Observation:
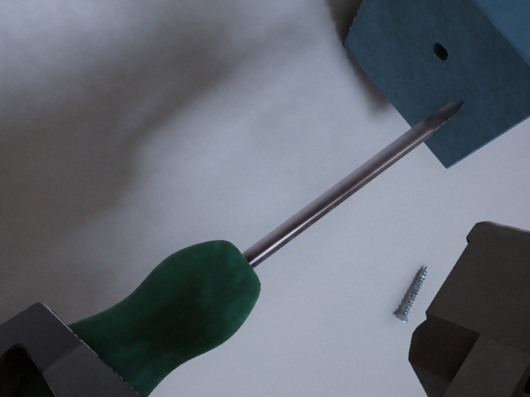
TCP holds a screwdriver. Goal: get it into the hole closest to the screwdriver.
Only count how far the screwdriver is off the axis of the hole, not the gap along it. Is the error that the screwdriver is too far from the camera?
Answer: No
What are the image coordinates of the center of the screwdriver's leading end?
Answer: (462,101)
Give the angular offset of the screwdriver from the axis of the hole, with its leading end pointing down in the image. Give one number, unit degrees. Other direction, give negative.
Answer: 1
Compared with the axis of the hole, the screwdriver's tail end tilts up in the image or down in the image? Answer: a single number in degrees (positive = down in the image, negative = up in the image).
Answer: -1
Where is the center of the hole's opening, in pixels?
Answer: (440,51)
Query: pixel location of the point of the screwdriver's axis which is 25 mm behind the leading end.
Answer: (393,152)
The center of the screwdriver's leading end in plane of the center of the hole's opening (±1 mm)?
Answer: no
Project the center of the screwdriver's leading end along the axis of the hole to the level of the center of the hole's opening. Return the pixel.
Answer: (476,90)
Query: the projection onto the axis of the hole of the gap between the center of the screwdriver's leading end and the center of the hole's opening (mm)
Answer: 5
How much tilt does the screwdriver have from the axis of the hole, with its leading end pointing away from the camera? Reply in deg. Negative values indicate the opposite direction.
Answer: -2
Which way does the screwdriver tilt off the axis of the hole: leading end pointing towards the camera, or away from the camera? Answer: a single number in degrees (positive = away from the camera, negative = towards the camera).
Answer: -2
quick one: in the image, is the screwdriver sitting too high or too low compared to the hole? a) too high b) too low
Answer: b
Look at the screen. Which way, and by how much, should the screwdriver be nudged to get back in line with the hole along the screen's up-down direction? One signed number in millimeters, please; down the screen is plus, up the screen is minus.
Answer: -15 mm
